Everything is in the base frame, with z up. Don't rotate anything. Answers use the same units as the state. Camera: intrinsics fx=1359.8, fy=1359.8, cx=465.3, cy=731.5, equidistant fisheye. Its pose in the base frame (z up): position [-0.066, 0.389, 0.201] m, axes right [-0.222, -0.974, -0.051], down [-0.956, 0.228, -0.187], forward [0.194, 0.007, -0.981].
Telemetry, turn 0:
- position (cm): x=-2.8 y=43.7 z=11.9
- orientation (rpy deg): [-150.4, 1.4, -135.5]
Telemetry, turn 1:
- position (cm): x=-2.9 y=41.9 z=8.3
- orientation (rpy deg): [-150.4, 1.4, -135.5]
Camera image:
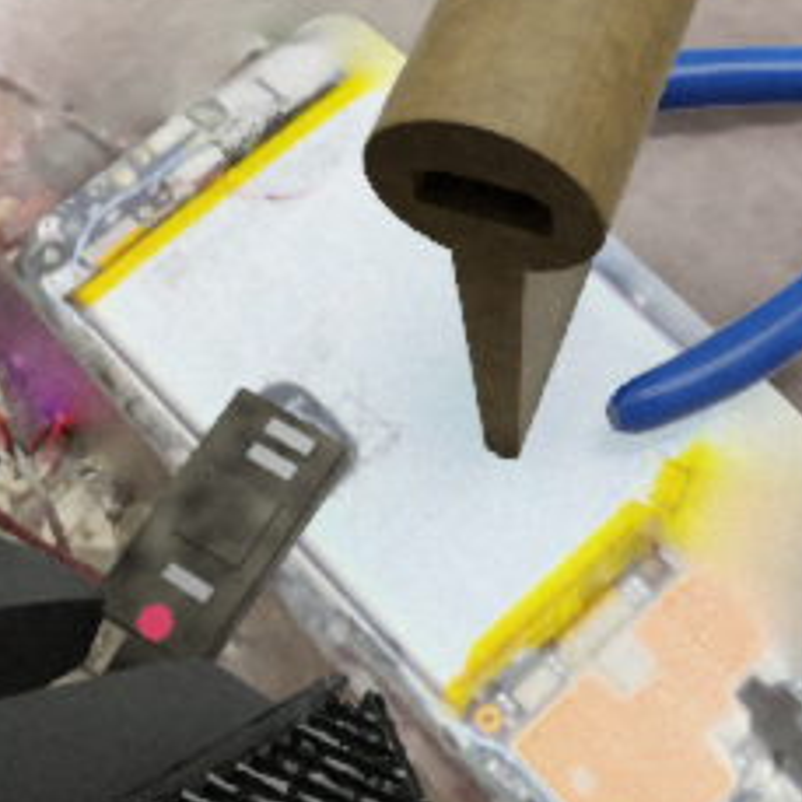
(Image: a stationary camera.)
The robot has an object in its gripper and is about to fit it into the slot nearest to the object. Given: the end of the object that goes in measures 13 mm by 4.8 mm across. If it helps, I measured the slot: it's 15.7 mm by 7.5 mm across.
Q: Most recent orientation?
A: [-150.4, 1.4, -135.5]

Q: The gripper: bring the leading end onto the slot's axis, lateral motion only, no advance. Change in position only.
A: x=-0.4 y=-0.6 z=-0.3

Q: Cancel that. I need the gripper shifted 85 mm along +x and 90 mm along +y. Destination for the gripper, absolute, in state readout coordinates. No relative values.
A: x=5.6 y=50.9 z=8.3

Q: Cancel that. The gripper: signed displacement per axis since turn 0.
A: x=-0.1 y=-1.8 z=-3.6
